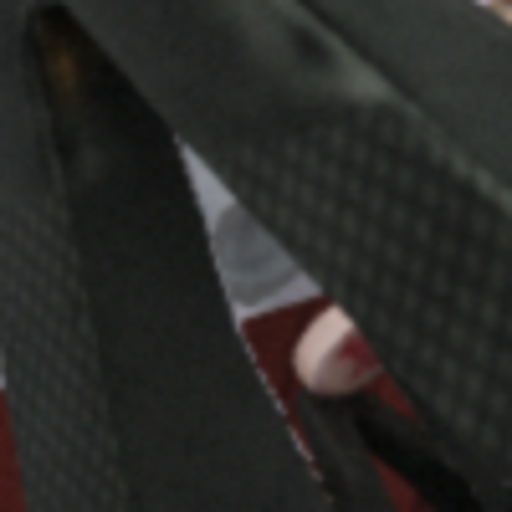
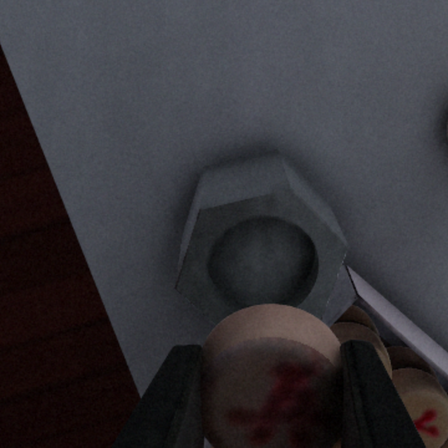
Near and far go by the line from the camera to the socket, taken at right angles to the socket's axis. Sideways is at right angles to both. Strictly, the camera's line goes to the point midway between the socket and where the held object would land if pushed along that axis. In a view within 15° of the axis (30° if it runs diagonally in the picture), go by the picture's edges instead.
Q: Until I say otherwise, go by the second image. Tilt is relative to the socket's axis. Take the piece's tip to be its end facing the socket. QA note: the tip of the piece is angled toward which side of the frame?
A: Right
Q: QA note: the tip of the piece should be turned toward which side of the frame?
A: Left
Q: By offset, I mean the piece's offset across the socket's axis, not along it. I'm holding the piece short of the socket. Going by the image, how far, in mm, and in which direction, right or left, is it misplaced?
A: 1 mm, left
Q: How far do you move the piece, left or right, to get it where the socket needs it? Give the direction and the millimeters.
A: 1 mm right
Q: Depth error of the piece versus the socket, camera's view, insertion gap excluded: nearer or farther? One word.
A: nearer
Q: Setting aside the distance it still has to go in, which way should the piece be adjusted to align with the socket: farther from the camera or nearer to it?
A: Farther
